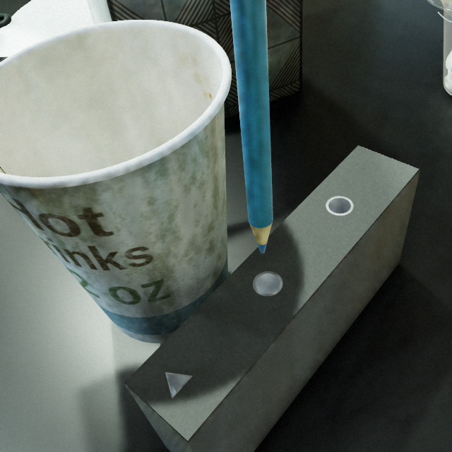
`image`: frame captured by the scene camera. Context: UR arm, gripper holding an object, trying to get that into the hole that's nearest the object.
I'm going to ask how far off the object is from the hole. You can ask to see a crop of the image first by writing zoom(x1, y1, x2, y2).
zoom(180, 170, 340, 330)
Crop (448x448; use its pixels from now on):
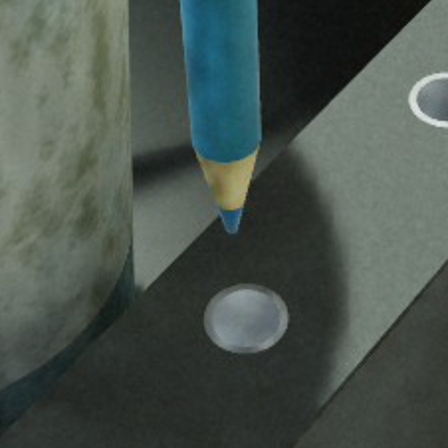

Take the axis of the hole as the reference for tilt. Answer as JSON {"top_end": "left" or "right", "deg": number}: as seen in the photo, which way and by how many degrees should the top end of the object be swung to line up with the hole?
{"top_end": "left", "deg": 2}

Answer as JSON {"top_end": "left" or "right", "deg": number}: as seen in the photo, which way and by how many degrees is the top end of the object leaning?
{"top_end": "right", "deg": 2}

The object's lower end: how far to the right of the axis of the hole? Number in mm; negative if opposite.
-0.5

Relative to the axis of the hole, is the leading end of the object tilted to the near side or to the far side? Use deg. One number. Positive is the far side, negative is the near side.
-2

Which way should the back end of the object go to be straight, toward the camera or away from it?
Toward the camera, by 2°.

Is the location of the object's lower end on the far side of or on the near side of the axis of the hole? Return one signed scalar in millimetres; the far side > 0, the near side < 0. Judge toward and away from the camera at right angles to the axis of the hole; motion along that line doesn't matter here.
+0.5

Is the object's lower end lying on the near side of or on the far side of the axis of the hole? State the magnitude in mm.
0.5 mm to the far side
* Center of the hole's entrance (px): (245, 317)
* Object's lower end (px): (231, 230)
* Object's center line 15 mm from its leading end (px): (226, 134)
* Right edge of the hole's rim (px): (280, 314)
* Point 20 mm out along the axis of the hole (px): (234, 210)
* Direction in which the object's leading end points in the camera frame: [0.09, 0.69, 0.72]
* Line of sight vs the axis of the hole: 35 degrees
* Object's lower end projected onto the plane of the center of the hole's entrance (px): (241, 314)
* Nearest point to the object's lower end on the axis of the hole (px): (236, 233)
